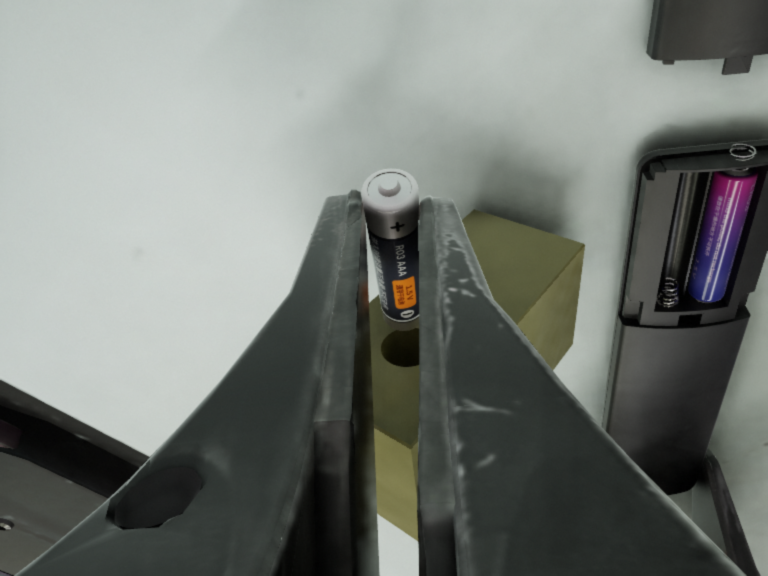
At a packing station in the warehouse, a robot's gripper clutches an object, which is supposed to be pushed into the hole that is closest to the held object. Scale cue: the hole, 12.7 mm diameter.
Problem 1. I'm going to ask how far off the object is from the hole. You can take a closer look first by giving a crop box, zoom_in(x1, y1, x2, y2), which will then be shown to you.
zoom_in(270, 90, 570, 390)
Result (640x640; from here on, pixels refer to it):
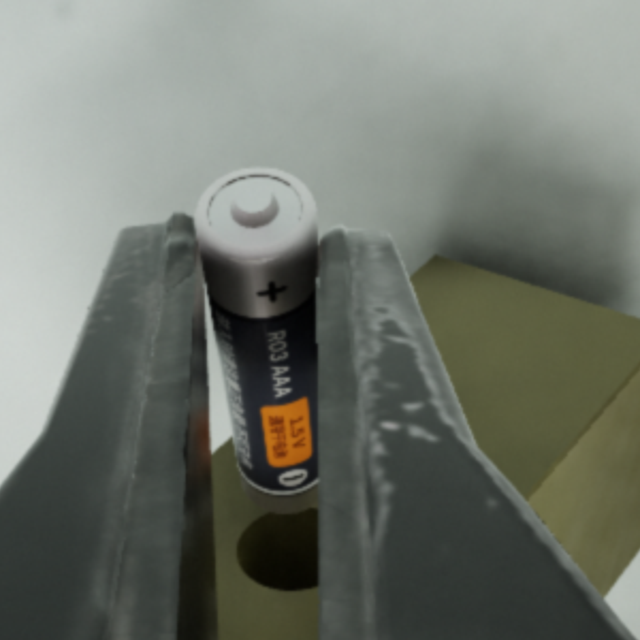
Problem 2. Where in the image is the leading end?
[286, 475]
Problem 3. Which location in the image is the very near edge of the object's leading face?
[291, 516]
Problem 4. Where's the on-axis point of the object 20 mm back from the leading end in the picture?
[274, 369]
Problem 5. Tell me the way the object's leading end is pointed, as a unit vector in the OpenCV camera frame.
[0.09, 0.54, 0.83]
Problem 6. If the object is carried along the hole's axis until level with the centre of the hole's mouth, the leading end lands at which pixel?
[290, 511]
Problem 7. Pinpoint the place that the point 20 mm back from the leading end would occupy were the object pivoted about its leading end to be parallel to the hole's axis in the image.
[269, 326]
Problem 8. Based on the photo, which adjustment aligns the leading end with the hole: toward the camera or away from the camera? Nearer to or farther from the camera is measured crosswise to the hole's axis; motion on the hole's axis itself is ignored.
toward
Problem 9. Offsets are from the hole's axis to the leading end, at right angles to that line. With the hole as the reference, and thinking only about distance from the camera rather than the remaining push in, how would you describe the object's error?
Further from the camera than the target
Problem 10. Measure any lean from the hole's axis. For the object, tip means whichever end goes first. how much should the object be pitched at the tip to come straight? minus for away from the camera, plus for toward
+17°
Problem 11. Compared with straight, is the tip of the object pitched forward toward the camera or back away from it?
The tip is pitched back away from the camera.
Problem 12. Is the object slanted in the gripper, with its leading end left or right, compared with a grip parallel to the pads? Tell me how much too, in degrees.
0 degrees
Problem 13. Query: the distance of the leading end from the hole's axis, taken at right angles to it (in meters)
0.0057 m
